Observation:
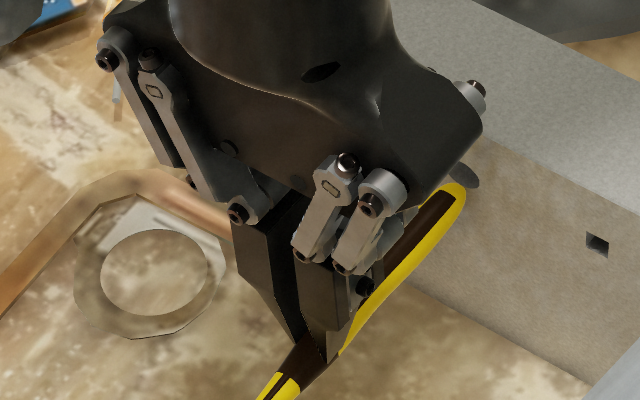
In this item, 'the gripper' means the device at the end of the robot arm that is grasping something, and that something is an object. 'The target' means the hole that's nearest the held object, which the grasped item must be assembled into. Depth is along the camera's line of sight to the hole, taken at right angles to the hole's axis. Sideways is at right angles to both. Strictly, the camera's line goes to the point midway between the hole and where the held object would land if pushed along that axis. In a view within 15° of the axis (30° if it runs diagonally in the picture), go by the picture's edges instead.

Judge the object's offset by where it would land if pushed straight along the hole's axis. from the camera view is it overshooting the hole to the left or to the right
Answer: to the right

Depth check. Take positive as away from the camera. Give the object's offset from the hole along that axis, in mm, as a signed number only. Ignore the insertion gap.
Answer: +5
